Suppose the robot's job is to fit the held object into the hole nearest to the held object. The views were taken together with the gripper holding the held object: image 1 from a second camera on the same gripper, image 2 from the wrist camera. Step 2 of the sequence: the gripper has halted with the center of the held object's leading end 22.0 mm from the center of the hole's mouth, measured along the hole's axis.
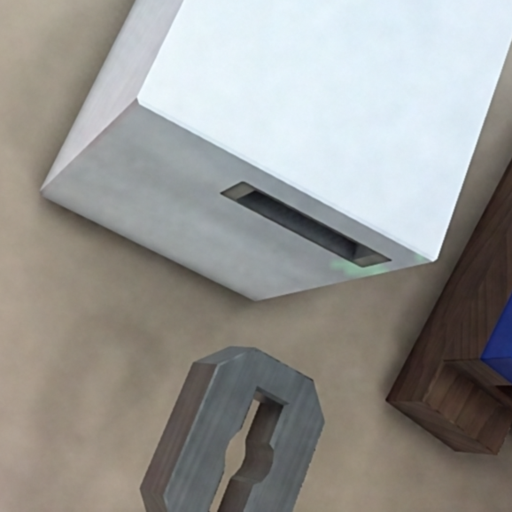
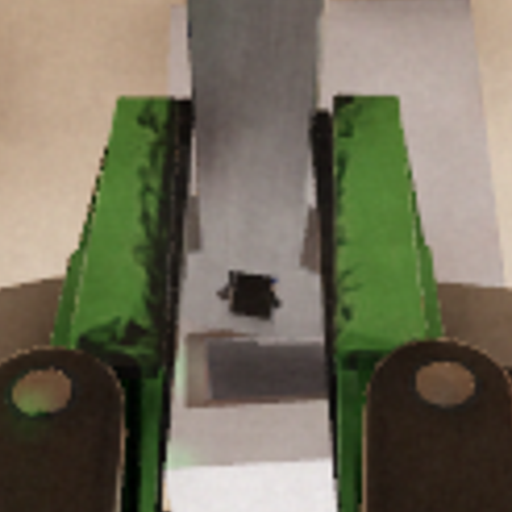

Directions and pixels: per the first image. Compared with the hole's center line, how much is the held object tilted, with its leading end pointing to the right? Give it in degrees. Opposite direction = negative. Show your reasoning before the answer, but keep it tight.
Leading end at (271, 362)
10 mm back along its center line: (247, 423)
If it were straight, that would be at (248, 423)
The difference has a component of 0.4 px to the left
At about 6.5 px/mm, that's 0.4 / 6.5 = 0.1 mm
Its rear end leans asin(0.1 / 10) = 1° that way, so its leading end points to the right
=> 1

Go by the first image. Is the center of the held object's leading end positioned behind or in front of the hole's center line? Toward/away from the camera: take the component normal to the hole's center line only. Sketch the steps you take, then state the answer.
The first image: leading end at (271, 362), hole at (305, 226)
The second image: leading end at (254, 305), hole at (280, 364)
Let g be the gap along the axis, d the offset away from the first image's camera, and s the offset to the right in the first image
s ≈ 2.9 mm
In the first image it looks 21.9 mm out along the axis: 0.95 g + 0.31 d = 21.9
In the second image it looks 7.7 mm out along the axis: 0.28 g + 0.88 d - 0.38 s = 7.7
Solving: g = 22.1 mm, d = 3.0 mm
=> behind

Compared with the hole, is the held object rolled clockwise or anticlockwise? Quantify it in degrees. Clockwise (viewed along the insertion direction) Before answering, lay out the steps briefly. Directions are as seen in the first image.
Across its leading end, its midline runs from (235, 342) to (306, 382)
Matched to the hole, that would run from (230, 342) to (311, 382)
So it's rolled about 12° clockwise
=> 12° clockwise

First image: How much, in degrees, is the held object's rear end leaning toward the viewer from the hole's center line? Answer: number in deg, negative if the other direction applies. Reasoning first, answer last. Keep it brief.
Leading end at (271, 362)
10 mm back along its center line: (247, 423)
If it were straight, that would be at (248, 423)
The difference has a component of 0.2 px toward the viewer
At about 0.79 px/mm, that's 0.2 / 0.79 = 0.3 mm
Its rear end leans asin(0.3 / 10) = 2° that way, so its leading end points away from the viewer
=> 2

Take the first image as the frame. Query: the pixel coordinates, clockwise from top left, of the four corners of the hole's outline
(235, 199), (255, 189), (376, 253), (351, 260)

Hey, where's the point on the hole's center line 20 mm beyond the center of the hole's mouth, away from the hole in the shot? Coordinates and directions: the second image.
(281, 321)

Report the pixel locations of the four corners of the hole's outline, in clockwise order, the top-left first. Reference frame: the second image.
(203, 338), (355, 330), (358, 391), (203, 400)

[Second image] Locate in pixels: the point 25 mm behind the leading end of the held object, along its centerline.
(255, 241)

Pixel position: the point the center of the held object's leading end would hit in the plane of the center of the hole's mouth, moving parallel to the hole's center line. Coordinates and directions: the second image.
(255, 354)

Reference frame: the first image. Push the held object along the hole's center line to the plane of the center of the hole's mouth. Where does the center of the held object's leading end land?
(319, 238)

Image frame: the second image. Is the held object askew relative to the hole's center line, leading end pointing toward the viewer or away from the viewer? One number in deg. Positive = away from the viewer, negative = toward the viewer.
1
